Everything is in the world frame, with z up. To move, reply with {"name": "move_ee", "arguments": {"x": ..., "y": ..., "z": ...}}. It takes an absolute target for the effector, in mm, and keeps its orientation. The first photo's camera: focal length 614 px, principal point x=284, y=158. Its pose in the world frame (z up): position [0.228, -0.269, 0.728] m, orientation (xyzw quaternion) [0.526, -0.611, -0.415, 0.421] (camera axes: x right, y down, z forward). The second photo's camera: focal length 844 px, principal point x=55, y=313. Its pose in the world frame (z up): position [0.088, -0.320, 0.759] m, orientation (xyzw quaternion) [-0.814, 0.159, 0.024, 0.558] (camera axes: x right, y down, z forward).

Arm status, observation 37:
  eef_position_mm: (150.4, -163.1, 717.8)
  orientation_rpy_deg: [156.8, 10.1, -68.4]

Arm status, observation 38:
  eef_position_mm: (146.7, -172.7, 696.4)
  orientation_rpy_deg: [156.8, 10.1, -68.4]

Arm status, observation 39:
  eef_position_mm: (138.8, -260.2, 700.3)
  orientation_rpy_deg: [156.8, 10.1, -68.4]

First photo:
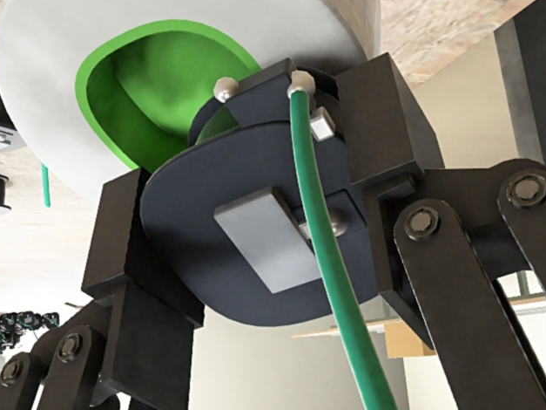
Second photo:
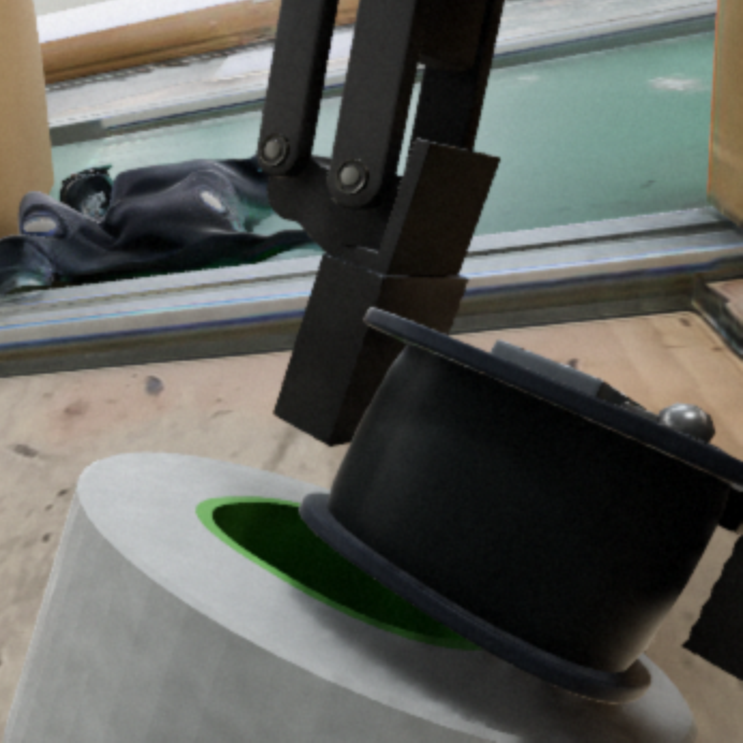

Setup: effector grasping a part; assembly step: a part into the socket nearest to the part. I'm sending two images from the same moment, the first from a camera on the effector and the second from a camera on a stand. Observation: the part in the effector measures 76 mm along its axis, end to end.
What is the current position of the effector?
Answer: (138.8, -260.2, 700.3)
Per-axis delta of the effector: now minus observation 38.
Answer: (-7.9, -87.5, 3.9)
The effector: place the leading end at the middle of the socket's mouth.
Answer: {"name": "move_ee", "arguments": {"x": 137.7, "y": -242.2, "z": 691.0}}
